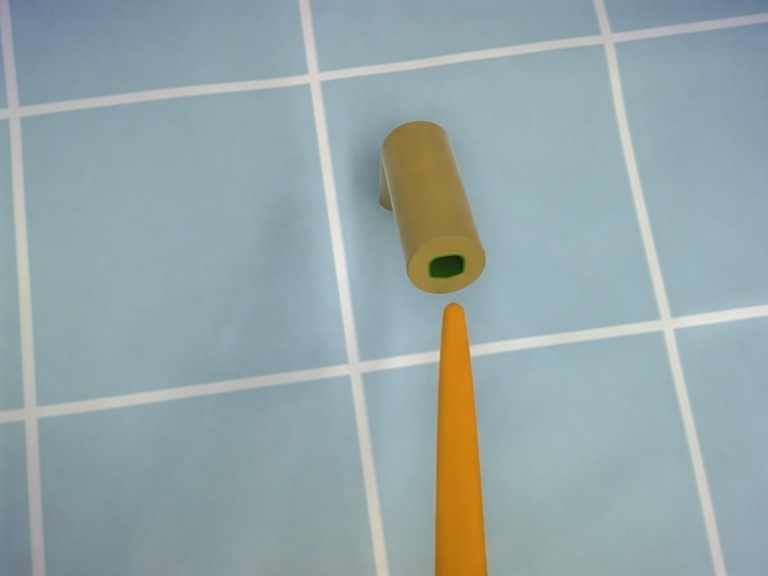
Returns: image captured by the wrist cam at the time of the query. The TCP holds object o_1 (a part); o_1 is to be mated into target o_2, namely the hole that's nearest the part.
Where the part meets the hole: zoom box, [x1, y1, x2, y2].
[350, 200, 590, 440]
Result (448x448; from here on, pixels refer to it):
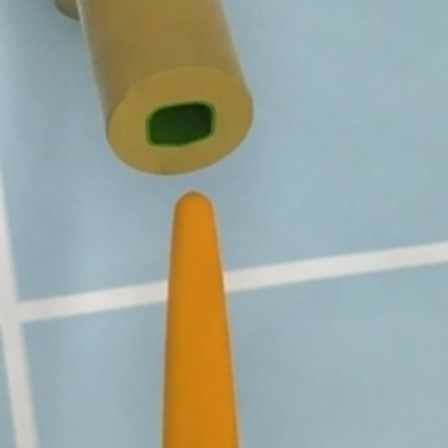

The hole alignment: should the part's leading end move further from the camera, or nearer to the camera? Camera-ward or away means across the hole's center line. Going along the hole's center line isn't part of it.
nearer

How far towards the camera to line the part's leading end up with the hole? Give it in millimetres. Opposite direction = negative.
+2

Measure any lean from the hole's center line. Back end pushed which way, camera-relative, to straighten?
Toward the camera.

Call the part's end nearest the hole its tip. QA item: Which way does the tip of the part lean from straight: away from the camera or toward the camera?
The tip leans 4° toward the camera.

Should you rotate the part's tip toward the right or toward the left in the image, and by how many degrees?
Toward the left, 11°

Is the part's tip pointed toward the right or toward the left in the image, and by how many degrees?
Toward the right, 11°
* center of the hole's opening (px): (180, 125)
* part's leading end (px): (193, 194)
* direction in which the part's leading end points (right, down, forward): [0.03, -0.81, 0.58]
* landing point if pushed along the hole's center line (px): (179, 141)
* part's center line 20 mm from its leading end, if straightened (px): (233, 347)
